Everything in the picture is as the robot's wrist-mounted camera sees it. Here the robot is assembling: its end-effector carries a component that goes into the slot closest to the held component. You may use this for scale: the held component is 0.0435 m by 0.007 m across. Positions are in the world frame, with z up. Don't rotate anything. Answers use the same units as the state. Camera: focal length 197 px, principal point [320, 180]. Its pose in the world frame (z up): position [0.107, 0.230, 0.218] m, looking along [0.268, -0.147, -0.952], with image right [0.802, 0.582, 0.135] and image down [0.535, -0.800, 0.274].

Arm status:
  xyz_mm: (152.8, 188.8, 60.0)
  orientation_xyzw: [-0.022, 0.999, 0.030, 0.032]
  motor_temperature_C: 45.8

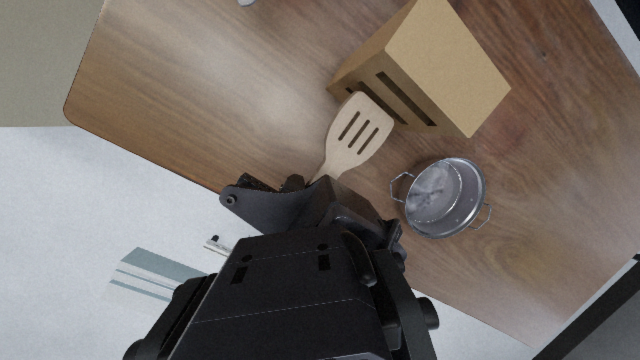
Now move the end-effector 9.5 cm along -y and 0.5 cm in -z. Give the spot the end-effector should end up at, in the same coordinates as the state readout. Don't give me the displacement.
(152.8, 93.8, 55.0)
